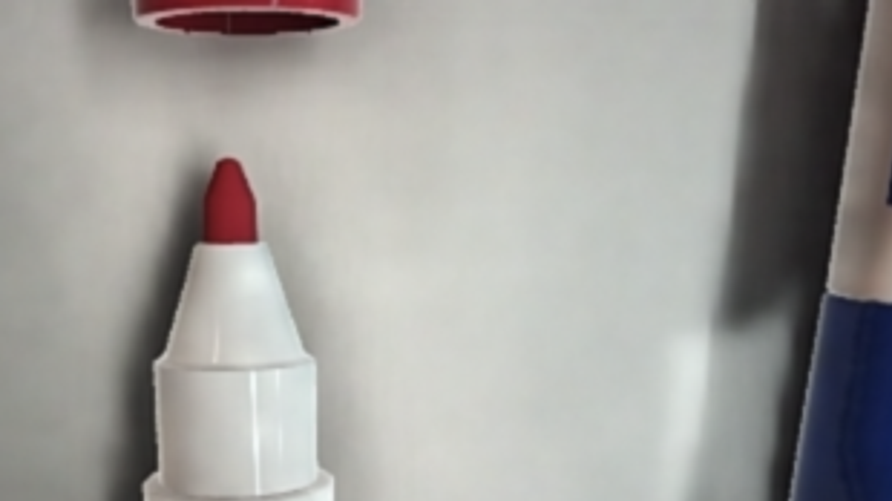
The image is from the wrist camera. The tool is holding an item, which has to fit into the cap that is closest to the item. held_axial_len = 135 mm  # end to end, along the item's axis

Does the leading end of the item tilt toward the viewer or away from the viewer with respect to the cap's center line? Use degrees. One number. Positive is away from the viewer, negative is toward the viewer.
2.7
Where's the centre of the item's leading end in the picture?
(228, 156)
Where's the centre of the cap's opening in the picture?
(248, 22)
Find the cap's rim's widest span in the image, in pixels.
185
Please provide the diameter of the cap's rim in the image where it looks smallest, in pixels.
23
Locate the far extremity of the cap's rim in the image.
(247, 33)
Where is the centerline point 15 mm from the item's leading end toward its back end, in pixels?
(234, 367)
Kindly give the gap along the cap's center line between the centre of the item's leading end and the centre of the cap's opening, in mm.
8.4
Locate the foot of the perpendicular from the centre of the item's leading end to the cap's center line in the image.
(251, 156)
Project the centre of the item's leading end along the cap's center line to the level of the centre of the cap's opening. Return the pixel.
(223, 28)
